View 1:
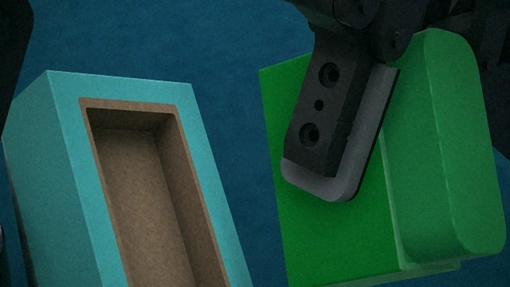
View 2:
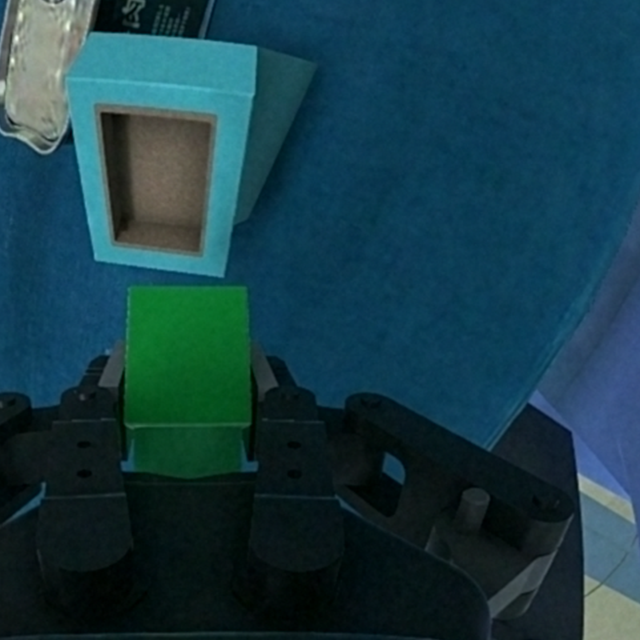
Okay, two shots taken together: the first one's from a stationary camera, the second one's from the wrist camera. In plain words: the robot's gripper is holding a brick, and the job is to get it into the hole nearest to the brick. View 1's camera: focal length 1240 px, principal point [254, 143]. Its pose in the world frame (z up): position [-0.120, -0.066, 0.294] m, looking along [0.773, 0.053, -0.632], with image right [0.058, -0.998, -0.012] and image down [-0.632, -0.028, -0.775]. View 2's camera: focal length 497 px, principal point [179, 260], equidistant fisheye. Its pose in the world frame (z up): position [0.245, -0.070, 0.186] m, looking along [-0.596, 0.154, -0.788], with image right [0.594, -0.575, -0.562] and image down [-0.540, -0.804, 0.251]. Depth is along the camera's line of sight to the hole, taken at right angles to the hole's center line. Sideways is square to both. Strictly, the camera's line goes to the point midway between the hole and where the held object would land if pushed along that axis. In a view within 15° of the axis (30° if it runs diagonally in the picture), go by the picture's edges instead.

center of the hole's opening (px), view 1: [159, 208]
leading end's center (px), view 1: [306, 181]
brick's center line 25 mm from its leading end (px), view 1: [380, 162]
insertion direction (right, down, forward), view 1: [-0.63, 0.45, 0.63]
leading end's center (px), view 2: [187, 318]
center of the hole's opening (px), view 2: [155, 190]
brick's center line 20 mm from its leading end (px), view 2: [187, 381]
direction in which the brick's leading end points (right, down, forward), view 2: [0.01, -0.92, 0.38]
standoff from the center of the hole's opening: 42.7 mm
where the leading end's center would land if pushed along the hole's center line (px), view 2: [202, 216]
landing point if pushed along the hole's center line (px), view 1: [212, 242]
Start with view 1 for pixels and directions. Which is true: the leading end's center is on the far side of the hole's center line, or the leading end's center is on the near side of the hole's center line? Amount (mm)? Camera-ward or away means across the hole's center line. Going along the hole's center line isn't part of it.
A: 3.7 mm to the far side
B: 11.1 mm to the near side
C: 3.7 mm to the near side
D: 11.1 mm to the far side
D
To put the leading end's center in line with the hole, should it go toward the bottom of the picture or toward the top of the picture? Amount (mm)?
17.3 mm up
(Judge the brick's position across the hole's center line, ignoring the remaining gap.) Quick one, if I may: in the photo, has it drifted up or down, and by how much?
Down, 17.3 mm
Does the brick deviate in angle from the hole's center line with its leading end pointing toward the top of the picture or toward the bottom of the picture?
up
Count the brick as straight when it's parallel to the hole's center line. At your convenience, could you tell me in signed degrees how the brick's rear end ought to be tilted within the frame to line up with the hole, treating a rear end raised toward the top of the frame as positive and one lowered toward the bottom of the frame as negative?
+15.3°
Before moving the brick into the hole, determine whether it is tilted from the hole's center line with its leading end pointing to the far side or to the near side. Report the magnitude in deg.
1.7° to the near side
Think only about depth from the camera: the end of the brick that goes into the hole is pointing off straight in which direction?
Toward the camera
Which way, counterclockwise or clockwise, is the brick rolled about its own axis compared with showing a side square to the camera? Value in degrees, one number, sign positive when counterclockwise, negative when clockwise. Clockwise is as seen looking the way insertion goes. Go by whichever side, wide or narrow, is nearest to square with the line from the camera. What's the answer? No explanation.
-10.7
